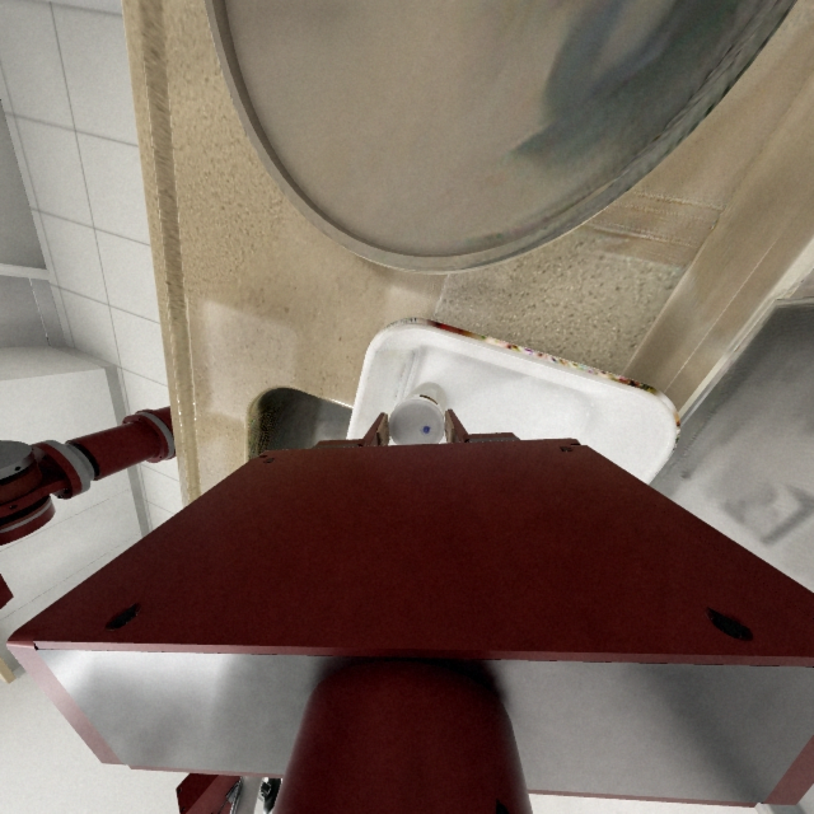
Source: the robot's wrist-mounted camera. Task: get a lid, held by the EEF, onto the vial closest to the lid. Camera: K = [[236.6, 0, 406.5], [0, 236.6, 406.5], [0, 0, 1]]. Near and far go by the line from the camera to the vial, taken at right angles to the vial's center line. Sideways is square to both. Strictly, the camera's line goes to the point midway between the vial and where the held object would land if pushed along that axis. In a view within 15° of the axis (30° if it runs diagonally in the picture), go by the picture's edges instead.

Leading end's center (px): (416, 423)
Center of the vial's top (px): (420, 415)
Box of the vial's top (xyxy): [398, 393, 443, 436]
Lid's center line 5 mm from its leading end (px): (416, 425)
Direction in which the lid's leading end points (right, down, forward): [0.06, -0.25, 0.97]
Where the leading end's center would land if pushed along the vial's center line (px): (420, 415)

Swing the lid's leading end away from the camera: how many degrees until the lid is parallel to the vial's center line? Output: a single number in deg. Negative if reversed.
-8

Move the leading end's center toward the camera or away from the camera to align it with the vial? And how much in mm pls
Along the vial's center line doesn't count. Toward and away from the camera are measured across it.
0.1 mm away

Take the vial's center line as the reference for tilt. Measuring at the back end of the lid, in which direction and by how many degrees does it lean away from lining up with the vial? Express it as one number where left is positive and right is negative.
-7°

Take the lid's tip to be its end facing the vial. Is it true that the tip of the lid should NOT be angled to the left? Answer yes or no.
yes
